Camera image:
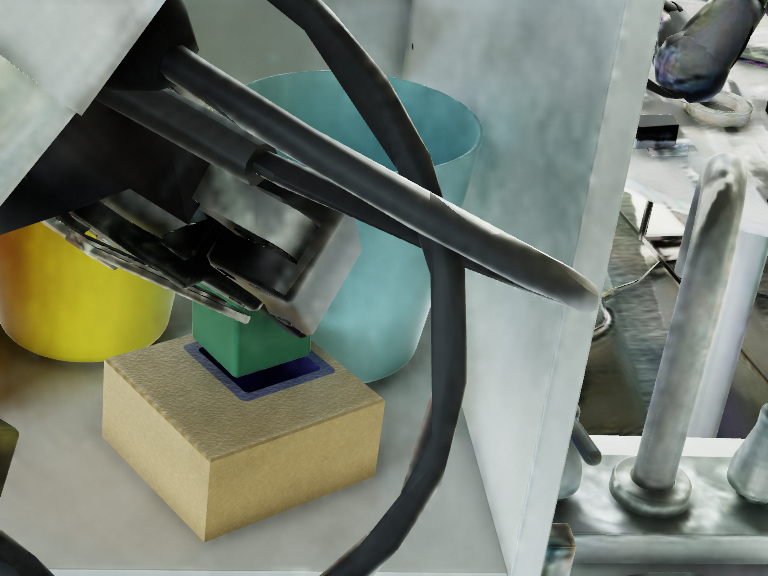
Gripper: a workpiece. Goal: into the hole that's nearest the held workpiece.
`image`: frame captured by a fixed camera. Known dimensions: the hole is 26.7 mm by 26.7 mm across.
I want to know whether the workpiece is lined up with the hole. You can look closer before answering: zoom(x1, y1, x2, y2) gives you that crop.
zoom(140, 270, 370, 500)
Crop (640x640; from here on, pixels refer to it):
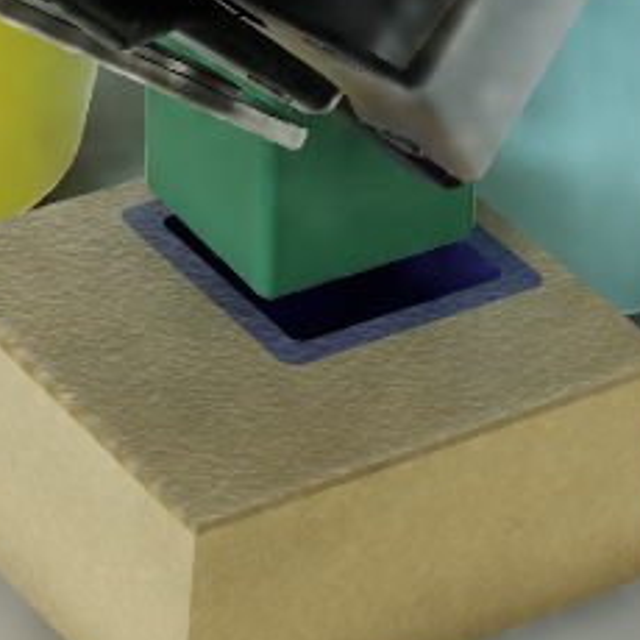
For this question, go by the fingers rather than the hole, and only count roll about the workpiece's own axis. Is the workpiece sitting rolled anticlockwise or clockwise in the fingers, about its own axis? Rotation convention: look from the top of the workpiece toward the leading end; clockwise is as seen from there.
Clockwise
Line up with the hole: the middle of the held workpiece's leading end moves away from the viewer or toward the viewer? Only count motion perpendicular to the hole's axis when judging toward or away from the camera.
Toward
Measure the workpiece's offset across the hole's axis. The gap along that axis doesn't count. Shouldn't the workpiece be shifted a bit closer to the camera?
Yes
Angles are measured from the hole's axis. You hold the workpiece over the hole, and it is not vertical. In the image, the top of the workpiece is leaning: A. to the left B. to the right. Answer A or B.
A
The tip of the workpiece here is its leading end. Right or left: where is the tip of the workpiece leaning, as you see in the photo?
right
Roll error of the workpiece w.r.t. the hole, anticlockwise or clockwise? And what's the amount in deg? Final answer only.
3° clockwise
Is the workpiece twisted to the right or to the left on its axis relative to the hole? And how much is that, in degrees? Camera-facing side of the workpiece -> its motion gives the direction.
3° left
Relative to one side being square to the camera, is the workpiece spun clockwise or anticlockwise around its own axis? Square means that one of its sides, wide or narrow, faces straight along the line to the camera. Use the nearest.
Anticlockwise
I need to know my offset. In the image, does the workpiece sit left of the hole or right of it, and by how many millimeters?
Left of it, 2.7 mm
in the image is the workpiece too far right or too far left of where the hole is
too far left
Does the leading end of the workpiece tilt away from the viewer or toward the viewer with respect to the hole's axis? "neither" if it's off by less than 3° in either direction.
neither
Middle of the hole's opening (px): (331, 247)
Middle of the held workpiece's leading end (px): (308, 213)
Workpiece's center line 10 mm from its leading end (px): (311, 133)
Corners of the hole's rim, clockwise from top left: (157, 219), (363, 157), (507, 275), (297, 344)
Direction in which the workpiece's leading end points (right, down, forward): [-0.07, 0.86, 0.50]
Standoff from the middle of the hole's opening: 3.1 mm
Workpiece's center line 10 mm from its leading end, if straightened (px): (315, 133)
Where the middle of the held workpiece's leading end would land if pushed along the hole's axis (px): (306, 237)
